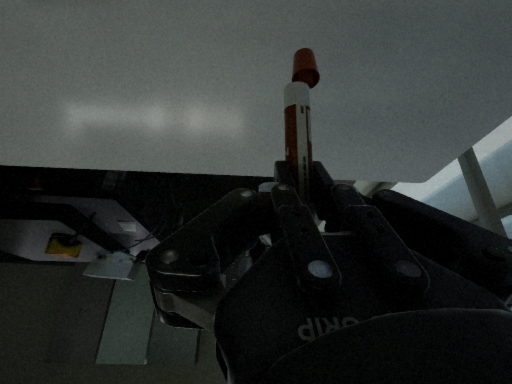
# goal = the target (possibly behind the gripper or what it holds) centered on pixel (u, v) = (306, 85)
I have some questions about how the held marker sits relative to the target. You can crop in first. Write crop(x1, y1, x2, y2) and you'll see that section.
crop(230, 50, 330, 150)
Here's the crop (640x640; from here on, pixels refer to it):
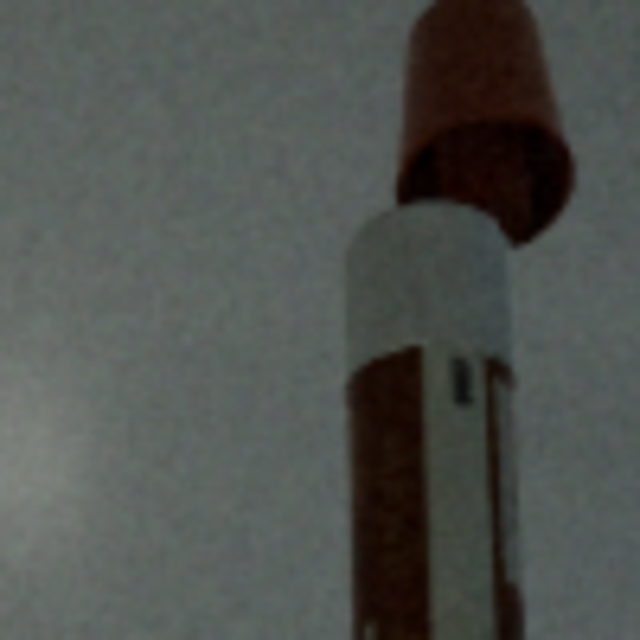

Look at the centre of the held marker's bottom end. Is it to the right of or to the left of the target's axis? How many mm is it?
Left, 7 mm

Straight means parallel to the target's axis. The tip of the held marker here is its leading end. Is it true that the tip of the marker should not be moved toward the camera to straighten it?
Yes

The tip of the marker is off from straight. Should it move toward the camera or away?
away
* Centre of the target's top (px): (487, 226)
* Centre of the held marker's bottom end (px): (424, 252)
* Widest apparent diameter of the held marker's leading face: 170 px
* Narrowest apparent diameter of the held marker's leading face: 105 px
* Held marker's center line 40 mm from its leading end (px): (436, 598)
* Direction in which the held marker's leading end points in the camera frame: [0.01, -0.96, 0.26]
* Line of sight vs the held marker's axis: 54 degrees
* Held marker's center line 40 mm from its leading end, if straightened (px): (442, 556)
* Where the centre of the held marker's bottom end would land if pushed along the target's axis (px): (423, 236)
